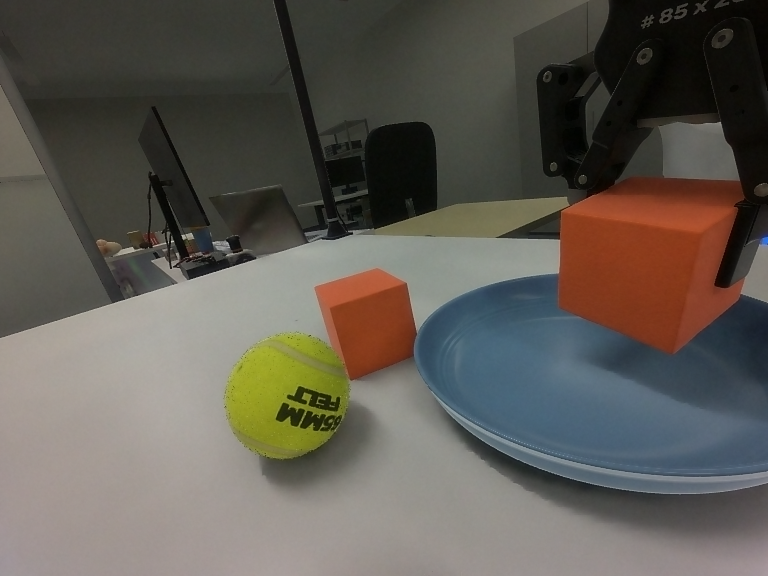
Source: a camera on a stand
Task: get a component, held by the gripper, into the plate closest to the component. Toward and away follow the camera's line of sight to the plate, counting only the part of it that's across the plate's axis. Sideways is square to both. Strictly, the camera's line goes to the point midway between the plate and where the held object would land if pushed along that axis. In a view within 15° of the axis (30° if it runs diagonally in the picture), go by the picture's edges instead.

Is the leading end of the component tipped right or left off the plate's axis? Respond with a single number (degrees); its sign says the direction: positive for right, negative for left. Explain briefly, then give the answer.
Leading end at (641, 304)
50 mm back along its center line: (654, 221)
If it were straight, that would be at (646, 216)
The difference has a component of 7.1 px right
At about 2.53 px/mm, that's 7.1 / 2.53 = 2.8 mm
Its back end leans asin(2.8 / 50) = 3° that way, so its leading end points left
So: -3
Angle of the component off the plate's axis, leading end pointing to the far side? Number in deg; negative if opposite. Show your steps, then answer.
If it were straight, the component would be seen about 66° from end-on
It's seen about 57° from end-on
Its back end leans 66 - 57 = 9° to the near side, so its leading end points to the far side
So: 9
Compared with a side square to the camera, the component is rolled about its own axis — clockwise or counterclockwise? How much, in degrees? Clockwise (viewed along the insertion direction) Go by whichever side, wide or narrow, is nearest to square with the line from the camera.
clockwise, 24°
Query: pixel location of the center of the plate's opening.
(579, 328)
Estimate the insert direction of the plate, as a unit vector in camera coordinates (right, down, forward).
[0.19, 0.93, 0.32]
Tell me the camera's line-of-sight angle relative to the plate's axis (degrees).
62°
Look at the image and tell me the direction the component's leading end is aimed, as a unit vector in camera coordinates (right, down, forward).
[0.23, 0.85, 0.47]
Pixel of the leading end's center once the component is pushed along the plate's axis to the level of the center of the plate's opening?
(640, 321)
